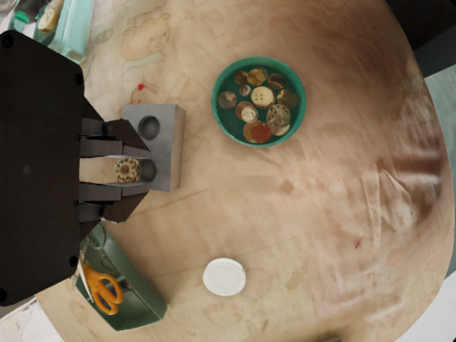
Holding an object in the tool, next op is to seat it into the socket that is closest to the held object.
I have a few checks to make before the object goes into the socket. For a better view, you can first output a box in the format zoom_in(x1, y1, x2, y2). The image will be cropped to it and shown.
zoom_in(90, 130, 190, 230)
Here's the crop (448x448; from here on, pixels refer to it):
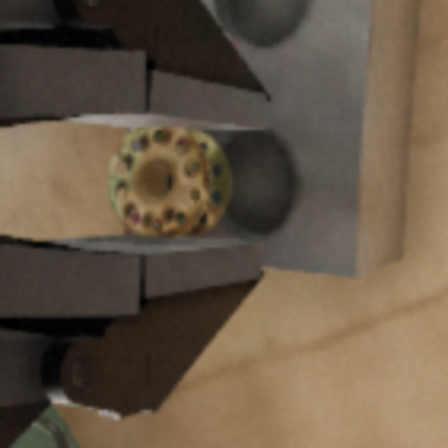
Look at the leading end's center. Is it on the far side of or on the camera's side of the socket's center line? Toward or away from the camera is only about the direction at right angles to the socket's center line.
Far side
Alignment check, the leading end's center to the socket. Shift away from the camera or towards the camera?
Towards
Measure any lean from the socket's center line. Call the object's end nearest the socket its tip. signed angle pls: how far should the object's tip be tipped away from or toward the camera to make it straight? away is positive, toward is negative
-9°
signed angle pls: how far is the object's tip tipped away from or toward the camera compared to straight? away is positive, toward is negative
+9°
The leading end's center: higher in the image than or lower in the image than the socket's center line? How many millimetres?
1 mm higher
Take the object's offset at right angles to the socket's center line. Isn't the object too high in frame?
Yes
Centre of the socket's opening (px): [248, 181]
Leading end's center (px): [181, 183]
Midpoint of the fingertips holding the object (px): [194, 183]
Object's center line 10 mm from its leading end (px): [160, 183]
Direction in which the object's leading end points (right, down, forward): [-0.06, 0.00, 1.00]
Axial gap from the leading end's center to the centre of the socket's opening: 17 mm
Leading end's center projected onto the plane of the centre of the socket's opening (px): [224, 178]
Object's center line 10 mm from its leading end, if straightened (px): [153, 187]
